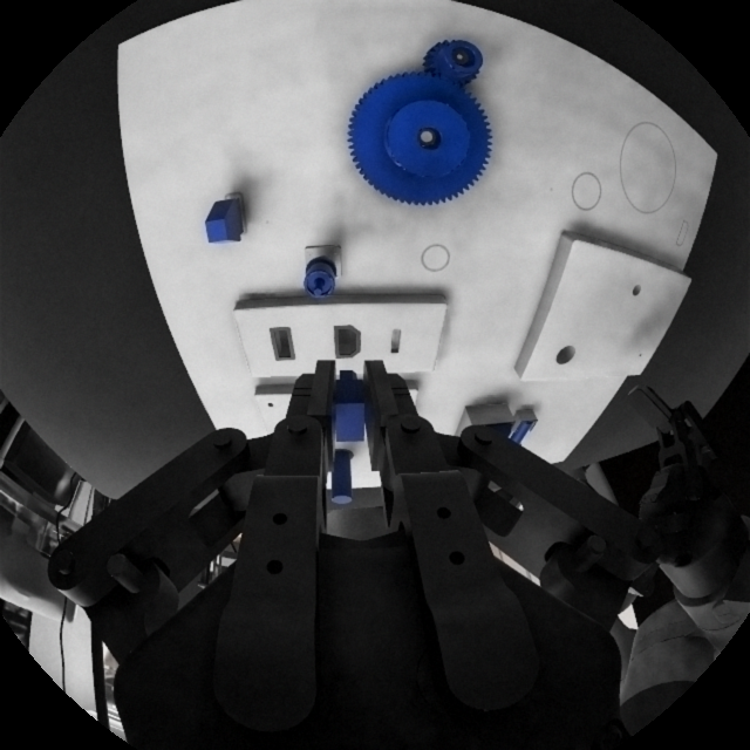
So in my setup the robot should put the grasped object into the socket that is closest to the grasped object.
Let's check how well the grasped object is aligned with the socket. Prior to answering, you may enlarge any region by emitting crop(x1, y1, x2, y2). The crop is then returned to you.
crop(260, 290, 430, 460)
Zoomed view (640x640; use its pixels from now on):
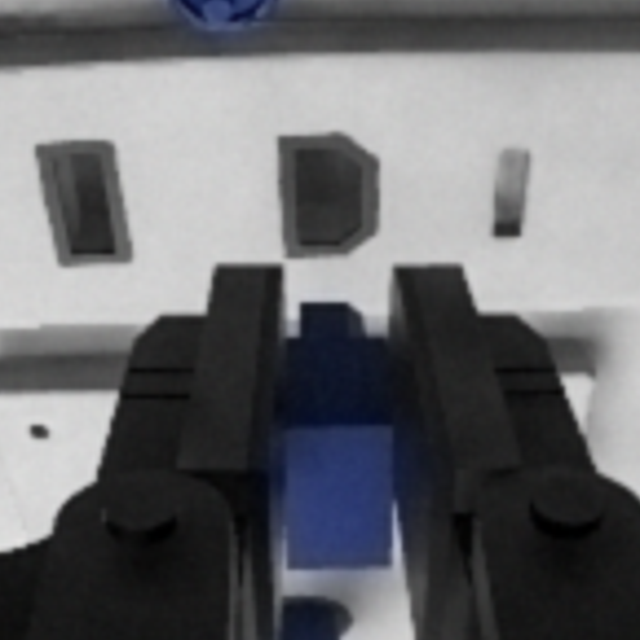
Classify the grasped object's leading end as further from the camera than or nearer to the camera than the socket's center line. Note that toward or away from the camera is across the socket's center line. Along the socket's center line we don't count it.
nearer
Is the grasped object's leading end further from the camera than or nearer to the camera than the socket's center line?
nearer
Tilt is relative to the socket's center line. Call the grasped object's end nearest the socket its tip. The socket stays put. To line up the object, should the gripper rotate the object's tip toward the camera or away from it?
Rotate the tip 8° toward the camera.
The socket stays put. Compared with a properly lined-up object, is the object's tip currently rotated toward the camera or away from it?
The tip is rotated 8° away from the camera.
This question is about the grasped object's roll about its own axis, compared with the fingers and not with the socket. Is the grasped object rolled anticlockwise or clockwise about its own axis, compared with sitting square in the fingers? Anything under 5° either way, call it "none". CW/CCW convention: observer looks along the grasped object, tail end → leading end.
none
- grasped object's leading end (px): (330, 357)
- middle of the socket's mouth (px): (329, 198)
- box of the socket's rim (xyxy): [297, 149, 360, 245]
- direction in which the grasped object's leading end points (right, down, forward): [-0.10, -0.57, 0.81]
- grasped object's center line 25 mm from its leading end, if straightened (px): (337, 519)
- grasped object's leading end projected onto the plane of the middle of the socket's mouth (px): (325, 178)
